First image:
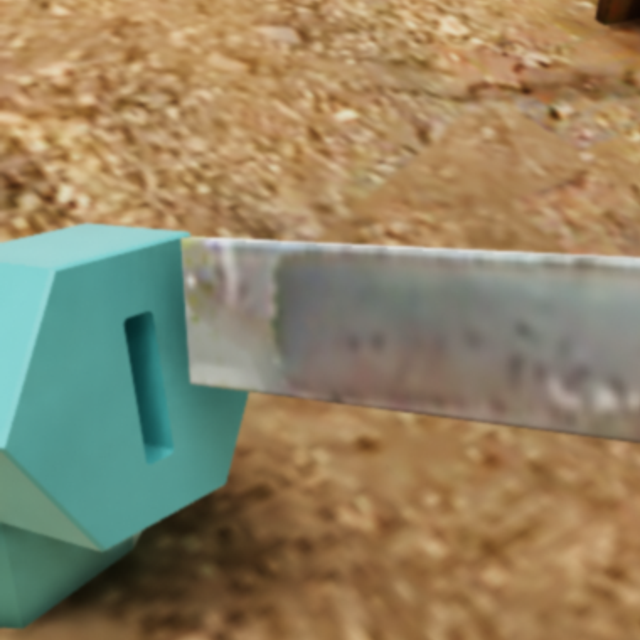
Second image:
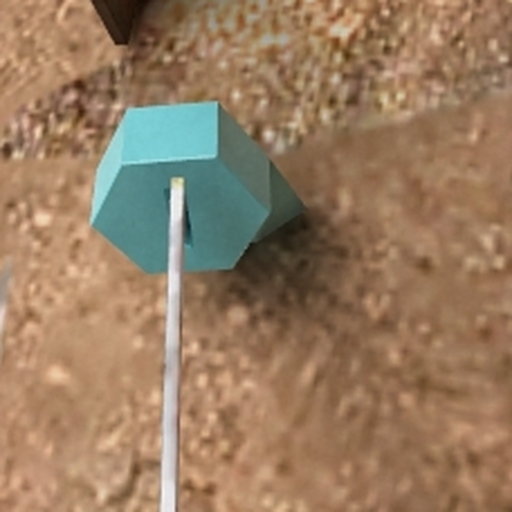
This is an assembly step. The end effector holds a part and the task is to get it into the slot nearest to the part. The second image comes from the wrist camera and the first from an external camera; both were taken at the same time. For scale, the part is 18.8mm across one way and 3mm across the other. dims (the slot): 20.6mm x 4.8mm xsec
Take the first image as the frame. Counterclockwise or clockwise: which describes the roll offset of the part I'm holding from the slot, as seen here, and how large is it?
Clockwise, 7°.
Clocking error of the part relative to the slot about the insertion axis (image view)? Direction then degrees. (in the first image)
CW 7 deg
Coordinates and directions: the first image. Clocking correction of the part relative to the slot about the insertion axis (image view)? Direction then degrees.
CCW 7 deg
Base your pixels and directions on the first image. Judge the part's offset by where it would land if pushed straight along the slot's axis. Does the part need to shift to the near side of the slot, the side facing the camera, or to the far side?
far
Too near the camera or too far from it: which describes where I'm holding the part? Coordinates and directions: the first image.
Too near the camera.
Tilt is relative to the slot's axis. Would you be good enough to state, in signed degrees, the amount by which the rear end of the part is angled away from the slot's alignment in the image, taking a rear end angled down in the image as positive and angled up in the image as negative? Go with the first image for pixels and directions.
-2°
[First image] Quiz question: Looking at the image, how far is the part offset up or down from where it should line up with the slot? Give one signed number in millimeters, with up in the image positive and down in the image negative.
+11 mm
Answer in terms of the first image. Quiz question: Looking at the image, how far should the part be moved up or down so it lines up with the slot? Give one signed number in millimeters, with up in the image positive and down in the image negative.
-11 mm
